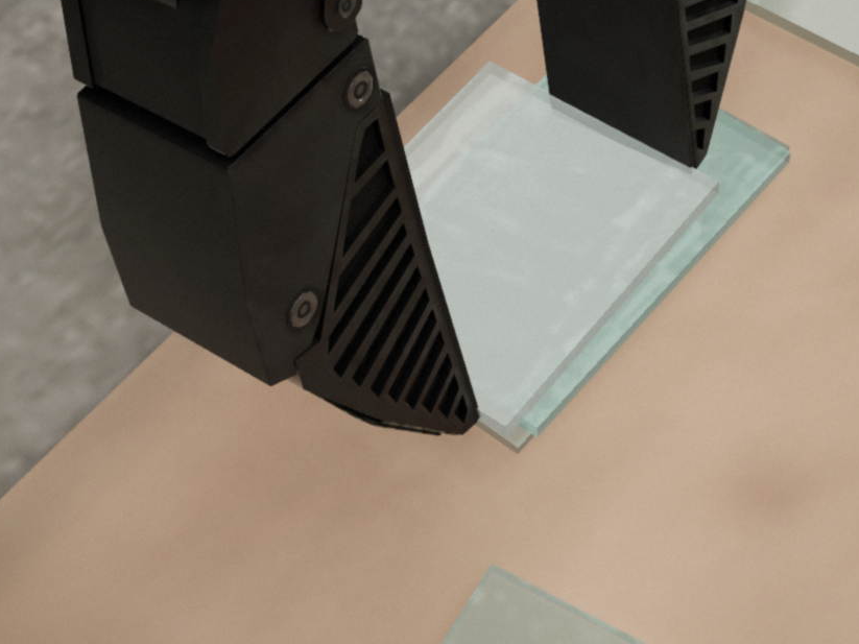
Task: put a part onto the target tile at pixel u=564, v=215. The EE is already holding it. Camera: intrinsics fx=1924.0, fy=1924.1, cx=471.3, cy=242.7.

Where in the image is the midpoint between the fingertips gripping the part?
x=521, y=270

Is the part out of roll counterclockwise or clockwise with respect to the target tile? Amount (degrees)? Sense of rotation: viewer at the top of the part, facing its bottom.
2° counterclockwise

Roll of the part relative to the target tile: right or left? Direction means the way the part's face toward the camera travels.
right

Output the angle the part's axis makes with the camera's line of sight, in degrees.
38

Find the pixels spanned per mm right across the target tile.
5.9

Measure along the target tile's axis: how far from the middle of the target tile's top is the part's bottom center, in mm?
24.6 mm

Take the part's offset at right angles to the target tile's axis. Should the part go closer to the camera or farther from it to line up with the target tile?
Farther

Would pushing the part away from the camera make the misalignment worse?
No

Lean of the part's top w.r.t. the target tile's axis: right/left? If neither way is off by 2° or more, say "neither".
left

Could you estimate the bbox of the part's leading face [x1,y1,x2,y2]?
[272, 74, 718, 437]

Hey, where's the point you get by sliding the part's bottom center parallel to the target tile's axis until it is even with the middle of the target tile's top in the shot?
x=498, y=330

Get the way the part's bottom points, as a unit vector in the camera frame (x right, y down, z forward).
[0.06, 0.62, 0.79]

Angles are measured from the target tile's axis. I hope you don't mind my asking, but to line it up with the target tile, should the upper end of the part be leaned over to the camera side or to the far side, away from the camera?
Camera side

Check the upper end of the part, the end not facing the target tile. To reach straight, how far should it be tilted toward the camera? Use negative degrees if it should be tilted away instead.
2°
